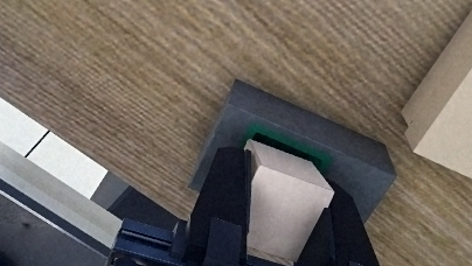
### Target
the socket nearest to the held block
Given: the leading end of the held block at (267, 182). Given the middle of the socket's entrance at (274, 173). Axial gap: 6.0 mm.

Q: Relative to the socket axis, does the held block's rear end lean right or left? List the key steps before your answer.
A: Leading end at (267, 182)
20 mm back along its center line: (276, 203)
If it were straight, that would be at (265, 215)
The difference has a component of 10.9 px right
At about 2.7 px/mm, that's 10.9 / 2.7 = 4.0 mm
Its rear end leans asin(4.0 / 20) = 12° that way, so its leading end points left
Final answer: Right
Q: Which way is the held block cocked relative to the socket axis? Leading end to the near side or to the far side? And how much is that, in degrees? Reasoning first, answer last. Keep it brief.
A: Leading end at (267, 182)
20 mm back along its center line: (276, 203)
If it were straight, that would be at (265, 215)
The difference has a component of 10.5 px to the near side
At about 2.2 px/mm, that's 10.5 / 2.2 = 4.8 mm
Its rear end leans asin(4.8 / 20) = 14° that way, so its leading end points to the far side
Final answer: Far side, 14°
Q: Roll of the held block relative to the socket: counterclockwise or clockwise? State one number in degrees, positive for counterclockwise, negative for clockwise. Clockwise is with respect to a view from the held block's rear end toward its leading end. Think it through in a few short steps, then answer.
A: Across its leading end, its midline runs from (253, 214) to (281, 150)
Matched to the socket, that would run from (253, 214) to (281, 150)
So it's rolled about 0°
Final answer: 0
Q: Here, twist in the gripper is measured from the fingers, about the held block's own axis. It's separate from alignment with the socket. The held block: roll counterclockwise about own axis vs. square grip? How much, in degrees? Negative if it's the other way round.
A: -1
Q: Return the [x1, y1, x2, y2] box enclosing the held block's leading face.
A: [219, 138, 313, 224]
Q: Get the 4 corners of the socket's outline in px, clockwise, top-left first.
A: (255, 131), (323, 160), (291, 213), (226, 186)
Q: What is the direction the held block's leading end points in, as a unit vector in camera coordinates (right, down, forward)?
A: [-0.21, -0.12, 0.97]
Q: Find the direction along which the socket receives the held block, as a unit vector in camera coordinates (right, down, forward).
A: [0.01, -0.35, 0.94]
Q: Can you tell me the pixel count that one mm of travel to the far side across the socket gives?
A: 2.0
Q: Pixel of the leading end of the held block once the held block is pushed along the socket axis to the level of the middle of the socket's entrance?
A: (267, 173)
